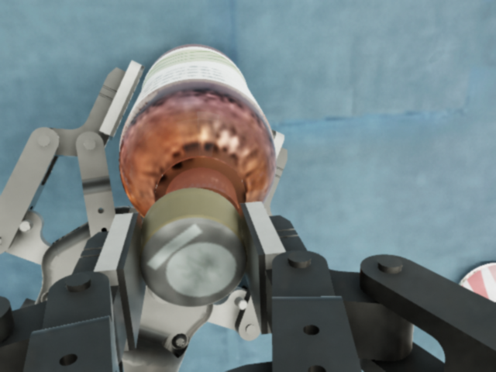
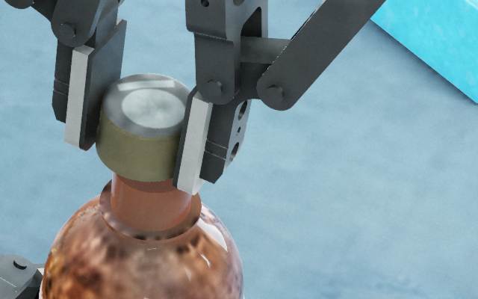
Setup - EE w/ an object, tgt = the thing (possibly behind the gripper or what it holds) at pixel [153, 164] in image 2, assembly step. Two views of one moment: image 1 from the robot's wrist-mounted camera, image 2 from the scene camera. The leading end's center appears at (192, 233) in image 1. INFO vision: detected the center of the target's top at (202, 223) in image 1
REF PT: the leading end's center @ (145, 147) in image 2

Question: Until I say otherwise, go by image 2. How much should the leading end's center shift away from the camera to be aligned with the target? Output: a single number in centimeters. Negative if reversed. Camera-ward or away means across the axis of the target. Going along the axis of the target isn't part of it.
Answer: -0.11

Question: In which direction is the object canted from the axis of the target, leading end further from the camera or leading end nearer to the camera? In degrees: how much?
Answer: 0 degrees
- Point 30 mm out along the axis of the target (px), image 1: (204, 278)
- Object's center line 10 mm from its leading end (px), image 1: (193, 250)
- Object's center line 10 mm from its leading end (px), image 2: (148, 122)
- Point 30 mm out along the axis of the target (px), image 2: (159, 91)
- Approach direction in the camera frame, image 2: [-0.09, 0.72, 0.68]
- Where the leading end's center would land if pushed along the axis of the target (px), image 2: (144, 161)
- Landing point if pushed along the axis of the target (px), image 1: (192, 224)

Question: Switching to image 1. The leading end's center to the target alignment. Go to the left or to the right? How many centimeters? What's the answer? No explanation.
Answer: 0.30 cm right

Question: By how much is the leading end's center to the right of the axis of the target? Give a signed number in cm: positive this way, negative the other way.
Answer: -0.30
